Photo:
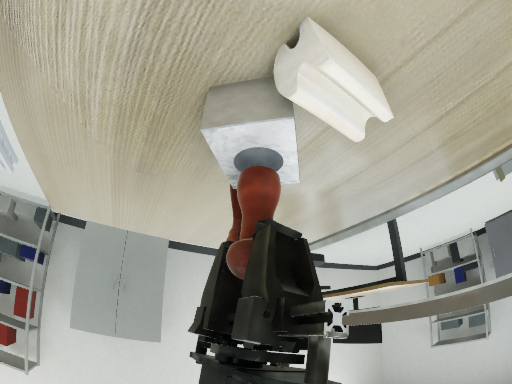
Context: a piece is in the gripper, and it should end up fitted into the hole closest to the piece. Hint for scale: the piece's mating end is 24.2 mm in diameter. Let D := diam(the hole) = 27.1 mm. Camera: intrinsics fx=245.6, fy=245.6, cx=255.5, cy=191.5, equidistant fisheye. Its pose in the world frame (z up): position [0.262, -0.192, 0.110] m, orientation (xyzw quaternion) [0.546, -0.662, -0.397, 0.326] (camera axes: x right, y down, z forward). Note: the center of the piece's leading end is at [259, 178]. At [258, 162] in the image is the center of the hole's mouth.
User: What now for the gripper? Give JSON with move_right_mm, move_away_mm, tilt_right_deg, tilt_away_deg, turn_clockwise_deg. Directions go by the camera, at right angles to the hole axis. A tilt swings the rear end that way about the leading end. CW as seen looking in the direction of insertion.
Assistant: {"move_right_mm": -0.4, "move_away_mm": -9.2, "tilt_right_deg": 2, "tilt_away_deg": 5, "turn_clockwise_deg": 0}
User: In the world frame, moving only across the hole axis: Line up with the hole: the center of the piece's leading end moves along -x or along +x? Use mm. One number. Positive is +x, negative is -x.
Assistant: 9.1
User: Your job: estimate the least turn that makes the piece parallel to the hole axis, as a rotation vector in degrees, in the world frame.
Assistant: [1, -5, 0]
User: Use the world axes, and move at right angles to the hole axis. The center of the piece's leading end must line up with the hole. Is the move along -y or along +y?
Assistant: -y
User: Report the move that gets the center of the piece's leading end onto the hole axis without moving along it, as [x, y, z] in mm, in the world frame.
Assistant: [9.1, -1.2, 0.0]
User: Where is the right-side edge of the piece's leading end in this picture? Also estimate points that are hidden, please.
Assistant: [280, 178]
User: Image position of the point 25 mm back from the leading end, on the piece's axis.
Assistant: [257, 217]
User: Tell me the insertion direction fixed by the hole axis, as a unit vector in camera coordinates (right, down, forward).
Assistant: [0.00, -0.88, 0.47]
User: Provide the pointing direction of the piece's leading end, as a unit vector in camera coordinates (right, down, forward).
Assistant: [0.04, -0.84, 0.54]
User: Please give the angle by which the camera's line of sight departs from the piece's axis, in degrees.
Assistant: 54°
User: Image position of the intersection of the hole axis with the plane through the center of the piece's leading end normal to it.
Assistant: [258, 169]
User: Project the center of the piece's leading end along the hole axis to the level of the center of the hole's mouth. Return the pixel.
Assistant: [259, 171]
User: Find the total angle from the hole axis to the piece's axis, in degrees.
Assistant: 5°
